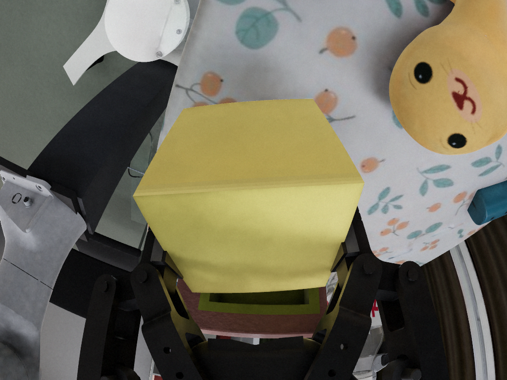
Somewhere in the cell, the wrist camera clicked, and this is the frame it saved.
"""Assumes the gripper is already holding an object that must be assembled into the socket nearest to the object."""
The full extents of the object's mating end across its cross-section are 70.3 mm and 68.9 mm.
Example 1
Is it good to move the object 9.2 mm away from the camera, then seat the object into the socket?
Not yet. Swing the object's tail end 6° towards the camera, pivoting on its leading end. Roll it 4° clockwise, as seen from its tail end. Then make that move, and push it straight in.
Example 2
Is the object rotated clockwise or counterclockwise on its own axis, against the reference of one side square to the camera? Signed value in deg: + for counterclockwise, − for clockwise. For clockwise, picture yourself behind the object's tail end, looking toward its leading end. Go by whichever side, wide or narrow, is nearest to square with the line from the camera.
-4
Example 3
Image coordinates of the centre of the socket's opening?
(260, 260)
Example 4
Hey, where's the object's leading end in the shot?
(256, 239)
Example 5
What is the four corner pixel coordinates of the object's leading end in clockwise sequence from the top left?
(207, 202), (304, 196), (325, 286), (192, 292)
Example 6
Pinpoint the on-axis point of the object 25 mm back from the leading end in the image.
(253, 211)
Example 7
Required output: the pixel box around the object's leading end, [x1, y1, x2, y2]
[192, 196, 325, 292]
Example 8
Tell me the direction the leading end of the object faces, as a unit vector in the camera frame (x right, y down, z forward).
[0.07, 0.74, 0.66]
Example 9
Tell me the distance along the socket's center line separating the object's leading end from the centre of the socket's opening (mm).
51.6
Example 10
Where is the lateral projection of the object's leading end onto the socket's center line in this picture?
(255, 226)
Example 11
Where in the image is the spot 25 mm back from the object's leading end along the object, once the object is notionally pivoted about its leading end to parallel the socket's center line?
(253, 215)
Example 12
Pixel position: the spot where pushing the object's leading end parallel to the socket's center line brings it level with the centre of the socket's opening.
(261, 270)
